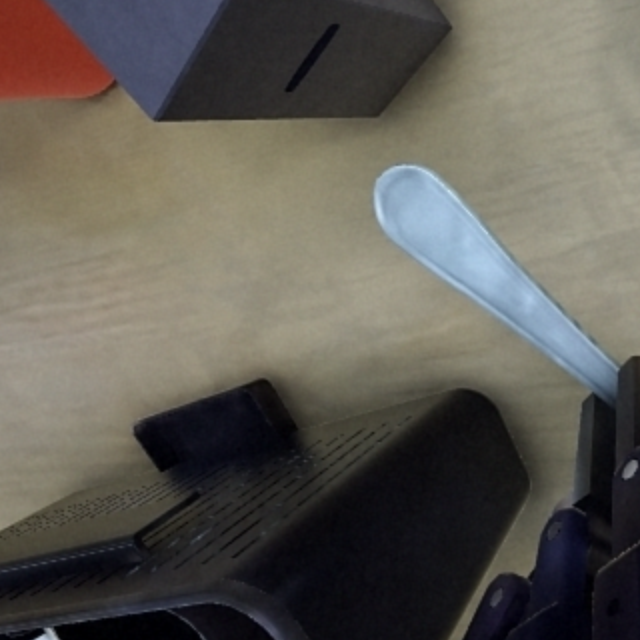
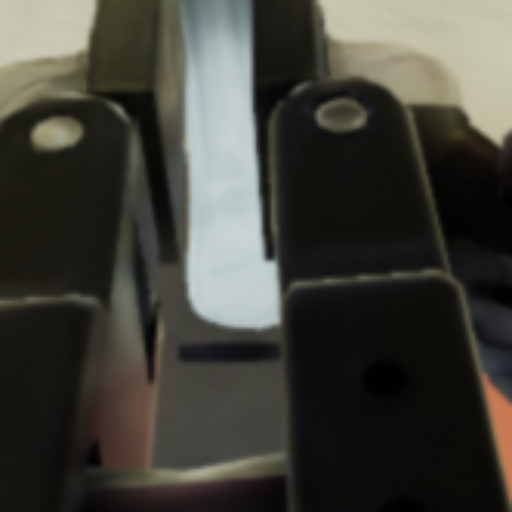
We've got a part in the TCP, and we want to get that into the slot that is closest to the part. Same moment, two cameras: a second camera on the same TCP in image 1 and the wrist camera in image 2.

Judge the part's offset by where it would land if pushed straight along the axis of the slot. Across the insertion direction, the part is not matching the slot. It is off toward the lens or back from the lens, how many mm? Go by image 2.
Toward the lens, 7.2 mm.
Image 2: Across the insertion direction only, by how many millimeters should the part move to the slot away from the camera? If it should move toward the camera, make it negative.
+7.2 mm
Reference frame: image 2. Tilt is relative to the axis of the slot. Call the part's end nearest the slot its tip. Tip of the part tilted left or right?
Right
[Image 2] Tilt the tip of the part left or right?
Left
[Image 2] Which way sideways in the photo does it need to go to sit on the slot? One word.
left
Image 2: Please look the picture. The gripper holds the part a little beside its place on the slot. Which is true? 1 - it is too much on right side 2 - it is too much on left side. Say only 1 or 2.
1
